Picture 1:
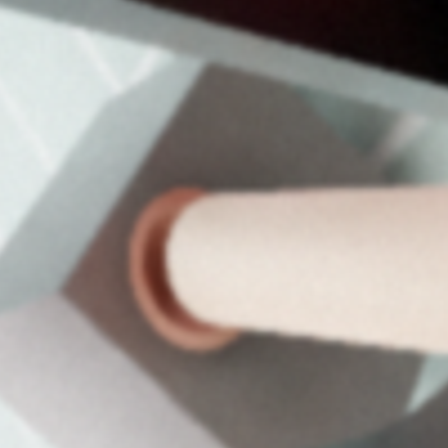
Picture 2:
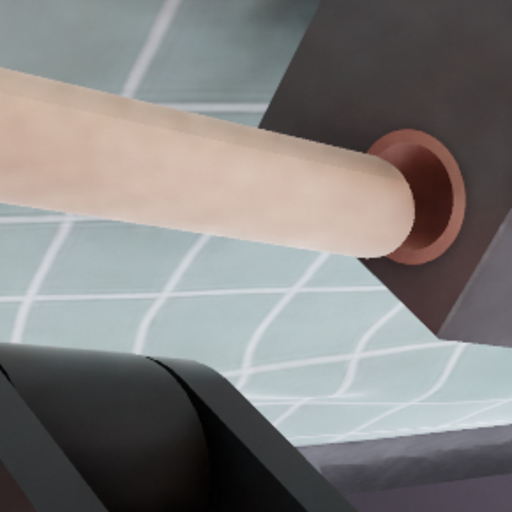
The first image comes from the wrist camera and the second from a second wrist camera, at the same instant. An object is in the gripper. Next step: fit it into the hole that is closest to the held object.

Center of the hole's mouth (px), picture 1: [195, 266]
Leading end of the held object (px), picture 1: [207, 257]
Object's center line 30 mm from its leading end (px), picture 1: [349, 263]
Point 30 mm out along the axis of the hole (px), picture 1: [328, 218]
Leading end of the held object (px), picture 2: [374, 207]
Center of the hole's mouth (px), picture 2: [407, 195]
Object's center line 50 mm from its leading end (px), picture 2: [160, 165]
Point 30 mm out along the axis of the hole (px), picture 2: [258, 170]
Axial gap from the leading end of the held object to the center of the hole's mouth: 7.3 mm
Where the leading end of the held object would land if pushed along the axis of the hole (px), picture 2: [409, 213]
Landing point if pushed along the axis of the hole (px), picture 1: [178, 268]
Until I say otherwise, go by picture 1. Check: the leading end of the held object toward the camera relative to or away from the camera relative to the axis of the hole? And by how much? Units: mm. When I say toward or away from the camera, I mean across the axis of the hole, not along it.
Toward, 2.7 mm
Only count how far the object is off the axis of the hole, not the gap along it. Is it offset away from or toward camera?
Toward
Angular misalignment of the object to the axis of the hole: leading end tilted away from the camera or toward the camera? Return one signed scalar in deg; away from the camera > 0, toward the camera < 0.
+4
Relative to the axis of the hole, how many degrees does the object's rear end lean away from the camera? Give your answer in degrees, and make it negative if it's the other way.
-4
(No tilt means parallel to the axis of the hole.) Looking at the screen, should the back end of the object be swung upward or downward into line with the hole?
upward
